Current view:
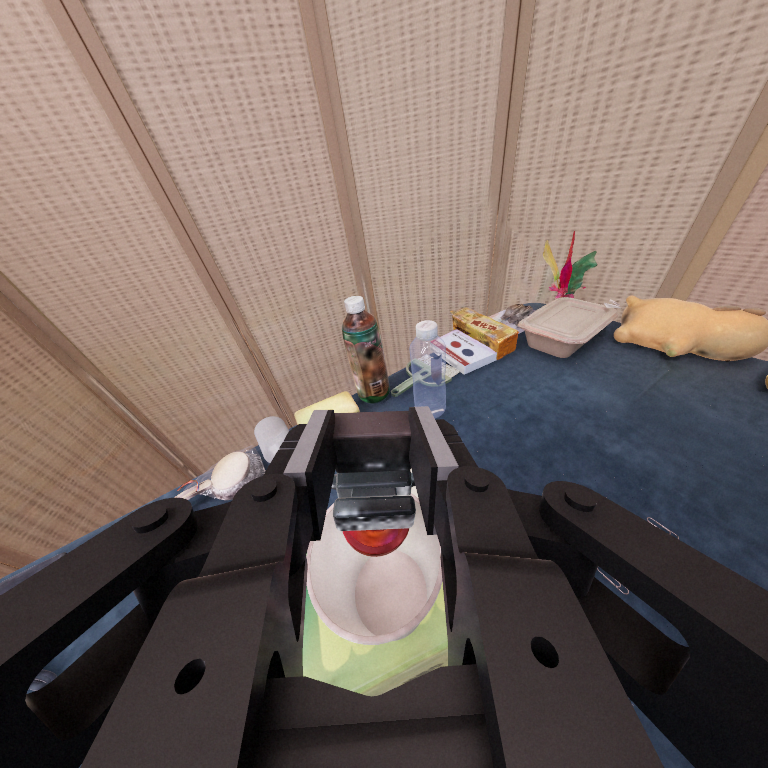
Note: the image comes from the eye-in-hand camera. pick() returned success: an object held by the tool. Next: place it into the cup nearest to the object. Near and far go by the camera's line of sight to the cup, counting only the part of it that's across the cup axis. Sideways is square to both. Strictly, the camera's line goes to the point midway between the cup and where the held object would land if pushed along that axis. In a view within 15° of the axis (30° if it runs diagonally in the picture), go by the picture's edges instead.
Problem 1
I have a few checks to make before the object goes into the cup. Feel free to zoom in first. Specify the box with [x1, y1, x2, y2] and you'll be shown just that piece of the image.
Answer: [200, 350, 550, 700]
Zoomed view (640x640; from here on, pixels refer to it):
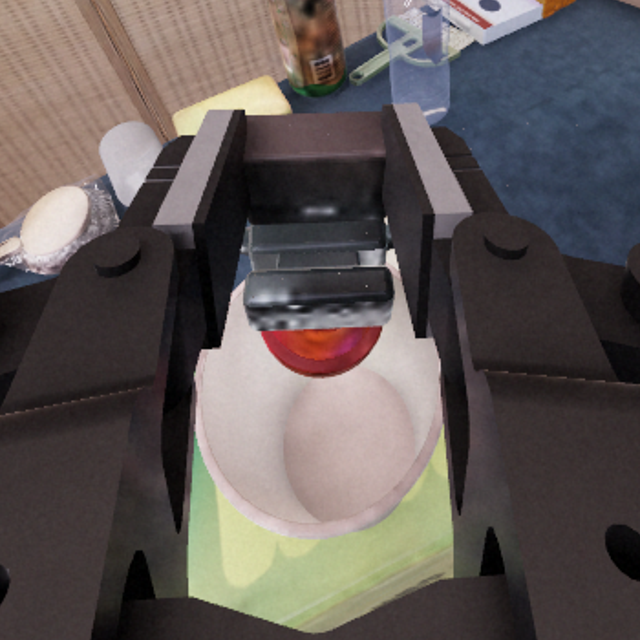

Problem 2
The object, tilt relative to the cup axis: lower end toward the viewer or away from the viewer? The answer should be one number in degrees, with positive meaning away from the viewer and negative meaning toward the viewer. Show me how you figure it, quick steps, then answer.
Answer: Lower end at (321, 309)
50 mm back along its center line: (317, 214)
If it were straight, that would be at (286, 213)
The difference has a component of 12.6 px toward the viewer
At about 3.66 px/mm, that's 12.6 / 3.66 = 3.4 mm
Its rear end leans asin(3.4 / 50) = 4° that way, so its lower end points away from the viewer
=> 4

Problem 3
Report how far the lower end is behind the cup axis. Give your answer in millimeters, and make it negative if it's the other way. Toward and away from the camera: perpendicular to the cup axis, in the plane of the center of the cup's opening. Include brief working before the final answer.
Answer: Lower end at (321, 309), cup at (318, 362)
Gap along the axis ≈ 9.4 mm
Pushed straight in, it lands at (326, 322)
Its miss has a component of 30.9 px away from the viewer
Scale that way ≈ 3.45 px/mm
Offset = 30.9 / 3.45 = 9.0 mm
=> 9.0

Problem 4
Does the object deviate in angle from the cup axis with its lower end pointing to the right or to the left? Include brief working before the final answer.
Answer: Lower end at (321, 309)
50 mm back along its center line: (317, 214)
If it were straight, that would be at (286, 213)
The difference has a component of 28.0 px to the right
At about 4.4 px/mm, that's 28.0 / 4.4 = 6.4 mm
Its rear end leans asin(6.4 / 50) = 7° that way, so its lower end points to the left
=> Left

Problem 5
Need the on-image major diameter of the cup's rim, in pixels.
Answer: 273

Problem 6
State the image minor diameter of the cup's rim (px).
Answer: 232

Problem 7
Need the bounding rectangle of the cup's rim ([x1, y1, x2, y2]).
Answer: [203, 252, 438, 521]

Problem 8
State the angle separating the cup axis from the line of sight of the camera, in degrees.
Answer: 21

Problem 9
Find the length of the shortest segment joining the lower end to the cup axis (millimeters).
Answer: 11.0
